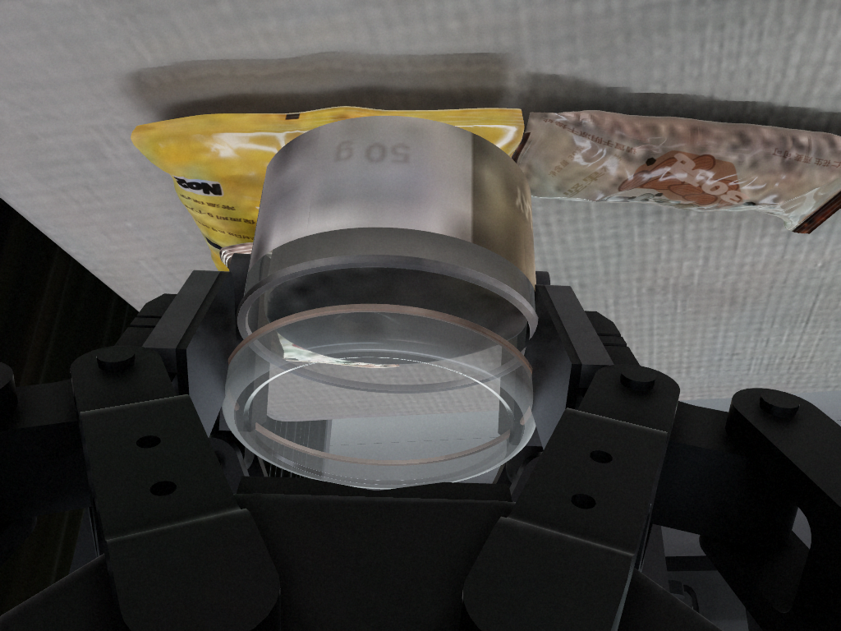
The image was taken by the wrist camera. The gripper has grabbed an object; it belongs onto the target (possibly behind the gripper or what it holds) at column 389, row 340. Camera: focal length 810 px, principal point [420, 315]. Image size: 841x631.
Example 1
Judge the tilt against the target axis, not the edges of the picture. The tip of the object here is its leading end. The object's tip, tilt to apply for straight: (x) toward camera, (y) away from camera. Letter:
x
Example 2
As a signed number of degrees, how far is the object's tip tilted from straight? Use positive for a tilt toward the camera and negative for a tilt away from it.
-8°
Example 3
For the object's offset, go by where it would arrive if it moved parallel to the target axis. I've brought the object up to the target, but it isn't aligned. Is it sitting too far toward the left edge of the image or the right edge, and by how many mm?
The left edge, 1.1 mm
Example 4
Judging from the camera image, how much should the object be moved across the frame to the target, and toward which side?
1.1 mm toward the right
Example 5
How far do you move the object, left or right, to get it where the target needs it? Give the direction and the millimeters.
1.1 mm right
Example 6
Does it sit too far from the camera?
Yes.
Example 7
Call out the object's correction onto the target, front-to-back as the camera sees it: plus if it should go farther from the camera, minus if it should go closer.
-10.6 mm
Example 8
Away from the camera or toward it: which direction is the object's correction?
Toward the camera.
